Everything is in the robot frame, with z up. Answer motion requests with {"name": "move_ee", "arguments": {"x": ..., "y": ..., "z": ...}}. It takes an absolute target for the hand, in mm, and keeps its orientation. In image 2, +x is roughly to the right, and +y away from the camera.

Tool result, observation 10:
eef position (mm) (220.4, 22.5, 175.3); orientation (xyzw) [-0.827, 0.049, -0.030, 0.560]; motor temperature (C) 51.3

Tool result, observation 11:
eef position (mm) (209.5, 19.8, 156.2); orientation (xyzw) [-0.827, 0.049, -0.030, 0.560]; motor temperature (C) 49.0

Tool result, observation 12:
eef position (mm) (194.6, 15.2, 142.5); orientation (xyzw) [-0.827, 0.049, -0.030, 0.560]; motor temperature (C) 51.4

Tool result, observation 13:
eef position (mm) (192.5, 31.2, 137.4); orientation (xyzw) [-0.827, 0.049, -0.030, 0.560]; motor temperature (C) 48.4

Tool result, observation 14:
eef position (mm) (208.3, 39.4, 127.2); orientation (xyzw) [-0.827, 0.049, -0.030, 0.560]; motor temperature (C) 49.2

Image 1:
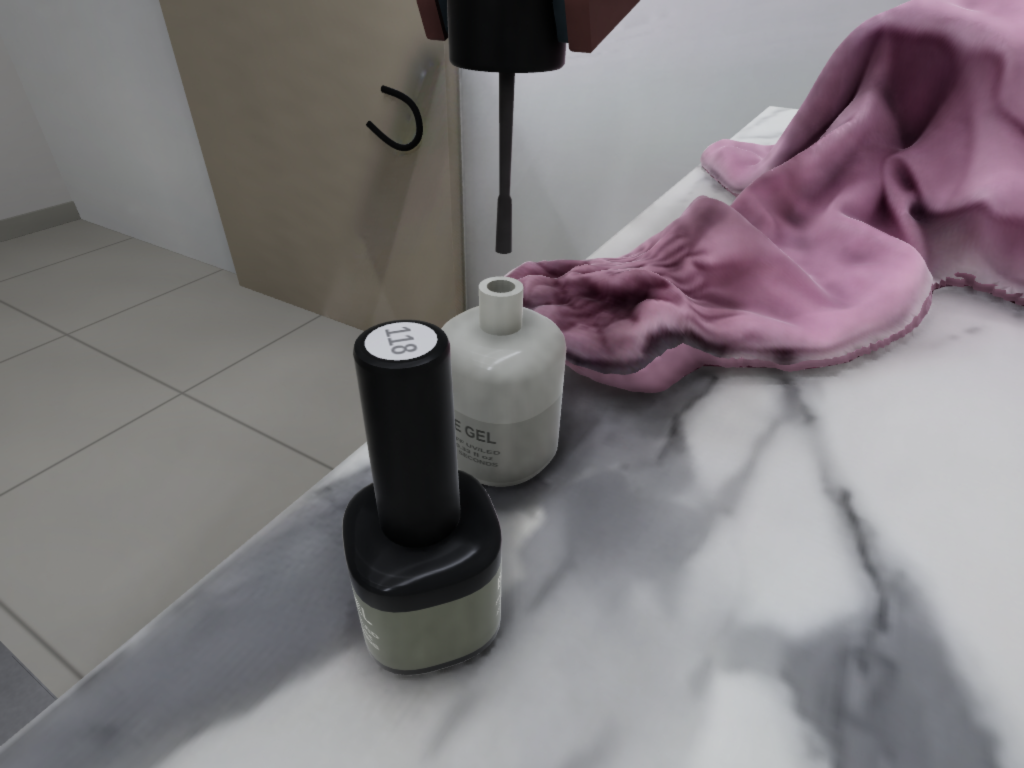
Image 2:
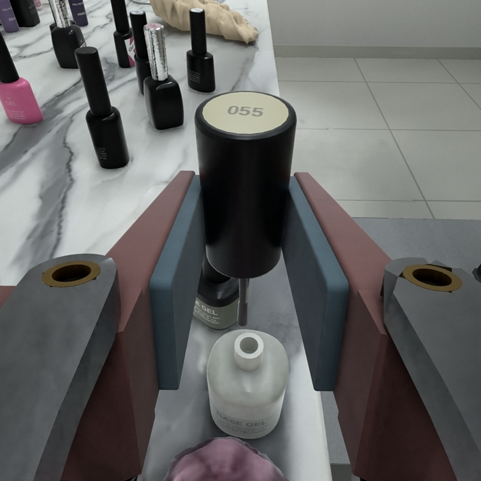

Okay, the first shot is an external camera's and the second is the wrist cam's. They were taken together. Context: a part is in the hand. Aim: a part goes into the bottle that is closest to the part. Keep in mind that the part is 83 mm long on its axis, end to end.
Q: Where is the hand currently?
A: (208.3, 39.4, 127.2)

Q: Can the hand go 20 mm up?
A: {"name": "move_ee", "arguments": {"x": 208.3, "y": 39.4, "z": 147.2}}

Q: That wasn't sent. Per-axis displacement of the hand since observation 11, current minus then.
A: (-1.2, 19.6, -29.0)

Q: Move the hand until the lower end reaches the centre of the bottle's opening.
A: {"name": "move_ee", "arguments": {"x": 210.5, "y": 35.9, "z": 116.0}}
